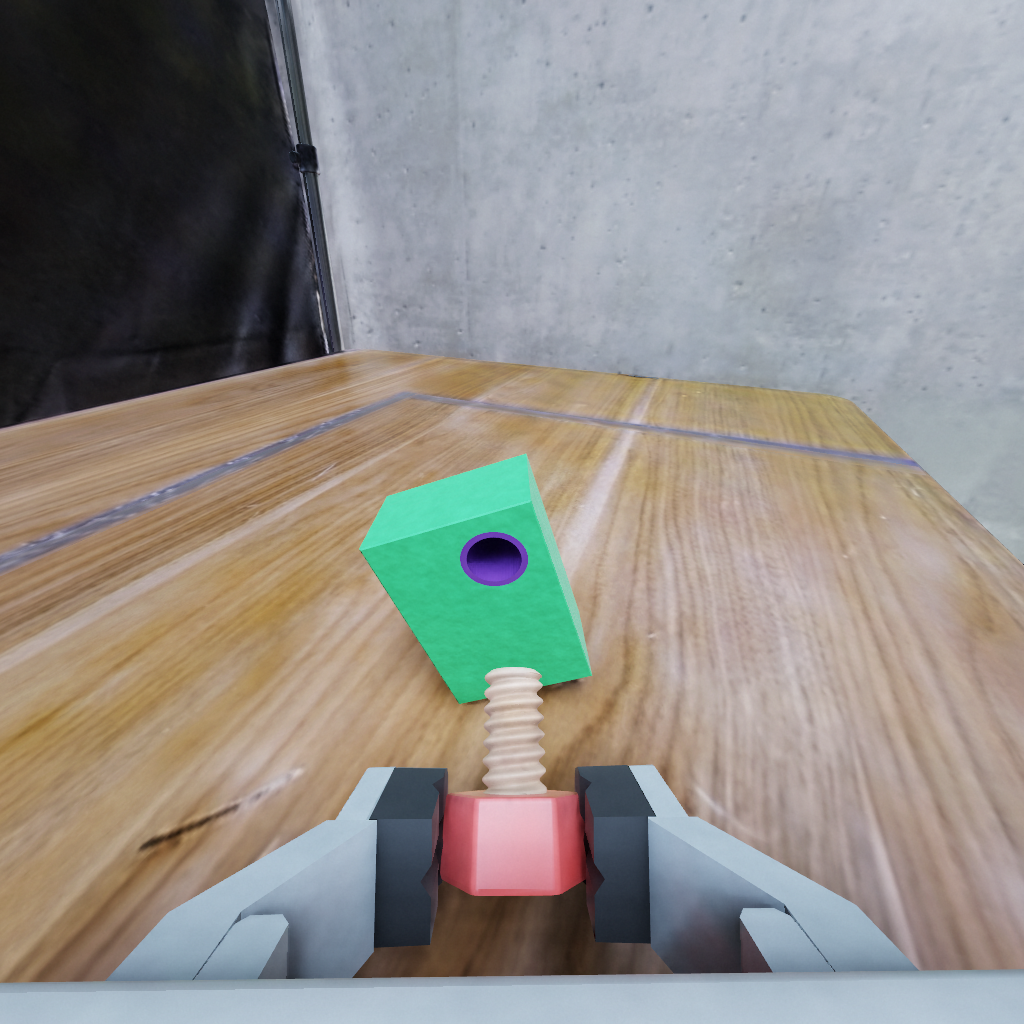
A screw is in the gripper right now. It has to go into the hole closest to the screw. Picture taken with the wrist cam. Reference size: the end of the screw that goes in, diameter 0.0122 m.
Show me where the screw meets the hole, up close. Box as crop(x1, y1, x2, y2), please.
crop(290, 400, 820, 930)
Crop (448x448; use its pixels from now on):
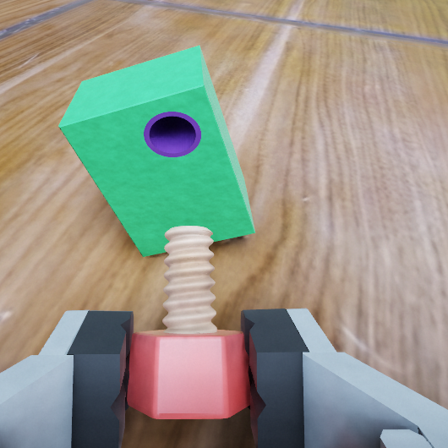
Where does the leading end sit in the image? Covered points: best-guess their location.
[188, 229]
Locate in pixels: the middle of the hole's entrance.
[172, 135]
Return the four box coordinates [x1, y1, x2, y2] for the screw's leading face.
[164, 224, 212, 233]
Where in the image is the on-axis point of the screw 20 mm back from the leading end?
[189, 324]
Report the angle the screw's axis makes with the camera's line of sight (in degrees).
80
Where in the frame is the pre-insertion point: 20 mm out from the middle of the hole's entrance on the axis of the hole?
[170, 182]
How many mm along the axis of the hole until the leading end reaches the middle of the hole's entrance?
29 mm
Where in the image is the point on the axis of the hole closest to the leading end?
[169, 208]
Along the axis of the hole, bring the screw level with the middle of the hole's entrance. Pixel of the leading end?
[187, 154]
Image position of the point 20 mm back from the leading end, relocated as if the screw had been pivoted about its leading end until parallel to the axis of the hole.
[190, 313]
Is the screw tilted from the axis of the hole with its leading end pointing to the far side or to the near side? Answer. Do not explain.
Near side
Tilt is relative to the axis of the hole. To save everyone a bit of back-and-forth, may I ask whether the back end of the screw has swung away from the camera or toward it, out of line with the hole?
Away
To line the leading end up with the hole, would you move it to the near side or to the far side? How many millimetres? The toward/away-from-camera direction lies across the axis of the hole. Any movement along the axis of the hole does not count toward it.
8 mm to the near side
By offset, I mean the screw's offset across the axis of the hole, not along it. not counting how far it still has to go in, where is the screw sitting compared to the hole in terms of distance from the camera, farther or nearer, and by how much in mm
farther, 8 mm
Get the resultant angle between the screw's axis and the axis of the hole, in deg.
27
